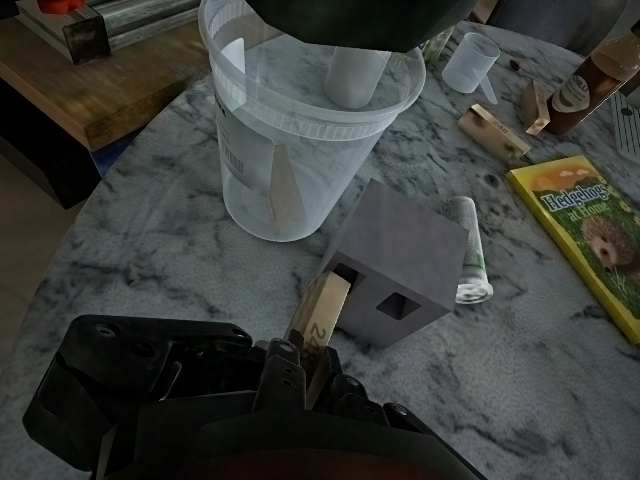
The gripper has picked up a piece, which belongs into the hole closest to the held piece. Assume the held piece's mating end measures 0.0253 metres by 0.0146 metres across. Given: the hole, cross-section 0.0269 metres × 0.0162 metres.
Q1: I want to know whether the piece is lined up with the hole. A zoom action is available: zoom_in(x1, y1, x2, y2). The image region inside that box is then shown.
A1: zoom_in(270, 220, 420, 370)
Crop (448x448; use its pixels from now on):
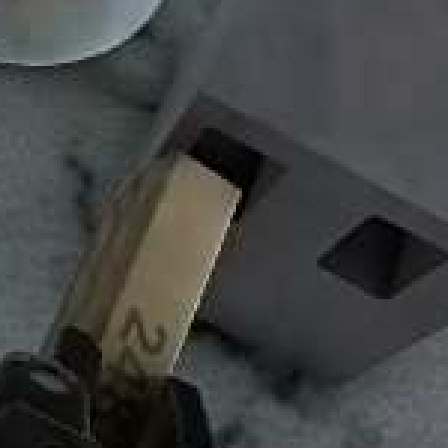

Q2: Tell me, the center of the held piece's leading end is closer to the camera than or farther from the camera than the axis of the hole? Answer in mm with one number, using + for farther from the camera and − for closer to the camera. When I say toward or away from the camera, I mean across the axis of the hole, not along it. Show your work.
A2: Leading end at [178, 182], hole at [223, 177]
Gap along the axis ≈ 5.3 mm
Pushed straight in, it lands at [188, 159]
Its miss has a component of 1.2 px closer to the camera
Scale that way ≈ 2.71 px/mm
Offset = 1.2 / 2.71 = 0.4 mm
Final answer: -0.4

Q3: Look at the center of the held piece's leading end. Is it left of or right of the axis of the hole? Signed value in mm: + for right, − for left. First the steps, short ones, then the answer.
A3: Leading end at [178, 182], hole at [223, 177]
Gap along the axis ≈ 5.3 mm
Pushed straight in, it lands at [188, 159]
Its miss has a component of 38.7 px left
Scale that way ≈ 5.41 px/mm
Offset = 38.7 / 5.41 = 7.2 mm
Final answer: -7.2

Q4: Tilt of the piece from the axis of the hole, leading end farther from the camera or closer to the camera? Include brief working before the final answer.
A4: If it were straight, the piece would be seen about 61° from end-on
It's seen about 67° from end-on
Its back end leans 67 - 61 = 6° farther from the camera, so its leading end points closer to the camera
Final answer: Closer

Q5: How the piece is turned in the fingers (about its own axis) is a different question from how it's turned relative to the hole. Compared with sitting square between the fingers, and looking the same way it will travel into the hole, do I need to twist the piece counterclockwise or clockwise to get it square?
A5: counterclockwise

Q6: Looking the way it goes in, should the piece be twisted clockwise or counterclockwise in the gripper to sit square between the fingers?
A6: It should be twisted counterclockwise in the gripper.

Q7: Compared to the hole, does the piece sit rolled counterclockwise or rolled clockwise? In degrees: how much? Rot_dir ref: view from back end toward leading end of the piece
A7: 15° clockwise

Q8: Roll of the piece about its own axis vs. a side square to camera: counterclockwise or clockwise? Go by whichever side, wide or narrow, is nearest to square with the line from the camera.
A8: Clockwise

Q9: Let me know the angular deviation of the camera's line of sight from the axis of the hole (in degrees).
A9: 60

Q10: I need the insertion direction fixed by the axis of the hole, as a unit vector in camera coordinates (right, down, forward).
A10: [0.38, -0.74, 0.56]

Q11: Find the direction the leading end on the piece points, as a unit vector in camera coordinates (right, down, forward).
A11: [0.39, -0.79, 0.48]

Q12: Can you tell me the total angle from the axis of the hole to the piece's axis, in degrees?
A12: 6
